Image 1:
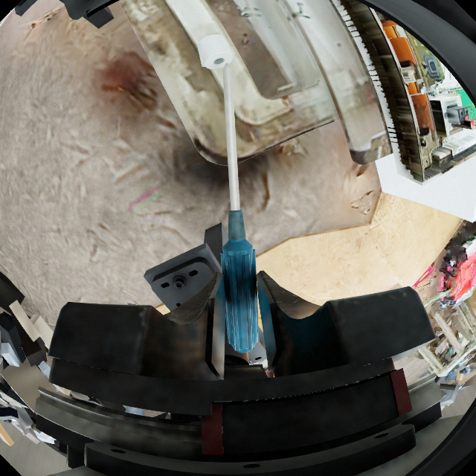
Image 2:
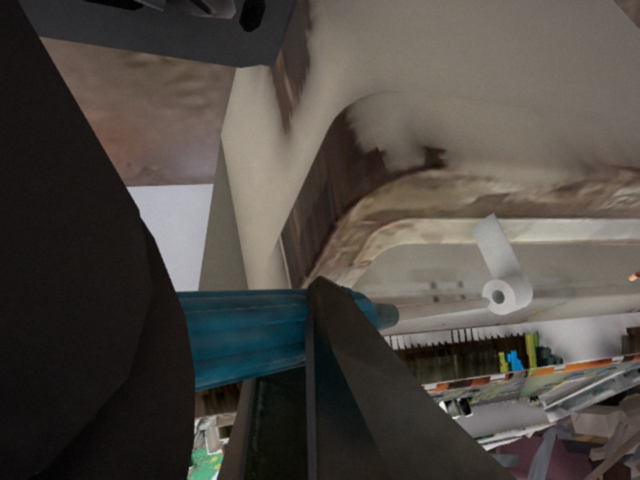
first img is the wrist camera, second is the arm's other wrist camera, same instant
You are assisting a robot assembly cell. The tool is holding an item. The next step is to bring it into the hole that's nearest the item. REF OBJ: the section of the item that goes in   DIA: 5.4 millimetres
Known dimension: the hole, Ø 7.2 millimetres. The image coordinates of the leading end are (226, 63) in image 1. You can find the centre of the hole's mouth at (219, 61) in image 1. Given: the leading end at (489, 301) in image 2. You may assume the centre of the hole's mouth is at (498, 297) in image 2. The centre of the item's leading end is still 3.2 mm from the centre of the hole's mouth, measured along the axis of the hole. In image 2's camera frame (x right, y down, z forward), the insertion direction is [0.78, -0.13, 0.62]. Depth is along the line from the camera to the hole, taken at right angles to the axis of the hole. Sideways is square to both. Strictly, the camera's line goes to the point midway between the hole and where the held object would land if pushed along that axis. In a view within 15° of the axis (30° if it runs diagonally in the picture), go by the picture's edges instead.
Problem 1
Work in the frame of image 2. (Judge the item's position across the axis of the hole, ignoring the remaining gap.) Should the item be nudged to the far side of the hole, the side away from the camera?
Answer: No
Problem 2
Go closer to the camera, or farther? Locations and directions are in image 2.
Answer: Closer.
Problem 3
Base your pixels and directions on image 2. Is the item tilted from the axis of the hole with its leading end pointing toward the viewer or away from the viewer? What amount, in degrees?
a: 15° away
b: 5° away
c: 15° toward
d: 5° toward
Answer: a
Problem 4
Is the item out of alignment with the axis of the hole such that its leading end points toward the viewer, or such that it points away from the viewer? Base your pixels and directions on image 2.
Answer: Away
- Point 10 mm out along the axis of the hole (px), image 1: (223, 73)
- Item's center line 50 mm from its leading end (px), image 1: (230, 135)
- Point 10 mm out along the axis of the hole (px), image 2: (486, 301)
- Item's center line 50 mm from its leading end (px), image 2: (445, 307)
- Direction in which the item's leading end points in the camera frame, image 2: [0.64, 0.05, 0.77]
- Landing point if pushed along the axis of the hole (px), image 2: (492, 300)
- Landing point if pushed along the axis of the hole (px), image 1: (225, 59)
